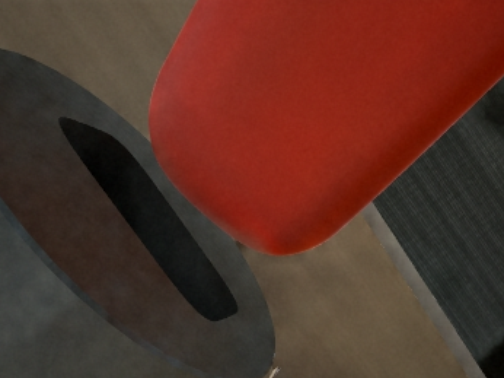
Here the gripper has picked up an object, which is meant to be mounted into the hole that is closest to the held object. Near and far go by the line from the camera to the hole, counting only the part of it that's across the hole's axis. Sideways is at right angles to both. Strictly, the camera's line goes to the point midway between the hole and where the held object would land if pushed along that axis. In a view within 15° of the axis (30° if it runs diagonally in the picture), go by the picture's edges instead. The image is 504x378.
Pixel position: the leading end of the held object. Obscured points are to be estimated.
(214, 215)
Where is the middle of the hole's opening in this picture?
(158, 223)
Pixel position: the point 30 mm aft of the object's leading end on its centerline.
(325, 73)
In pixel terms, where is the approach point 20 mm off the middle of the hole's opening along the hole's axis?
(248, 151)
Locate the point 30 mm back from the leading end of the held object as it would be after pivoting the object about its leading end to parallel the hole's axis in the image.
(351, 106)
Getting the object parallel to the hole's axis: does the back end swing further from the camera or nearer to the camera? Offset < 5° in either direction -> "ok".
ok
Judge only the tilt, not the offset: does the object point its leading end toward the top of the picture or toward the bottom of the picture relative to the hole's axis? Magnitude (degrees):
down, 12°
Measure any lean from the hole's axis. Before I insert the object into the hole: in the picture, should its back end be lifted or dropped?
Dropped
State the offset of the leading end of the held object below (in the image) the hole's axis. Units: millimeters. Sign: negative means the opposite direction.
5
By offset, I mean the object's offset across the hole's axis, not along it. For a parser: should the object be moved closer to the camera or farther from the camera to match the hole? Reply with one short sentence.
It should be moved closer to the camera.
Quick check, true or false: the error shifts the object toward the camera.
False
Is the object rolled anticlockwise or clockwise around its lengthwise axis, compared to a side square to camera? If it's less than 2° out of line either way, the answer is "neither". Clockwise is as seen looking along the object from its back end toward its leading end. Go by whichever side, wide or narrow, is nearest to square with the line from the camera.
clockwise
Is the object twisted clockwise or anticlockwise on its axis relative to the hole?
anticlockwise
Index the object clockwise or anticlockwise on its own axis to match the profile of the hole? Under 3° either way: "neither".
clockwise
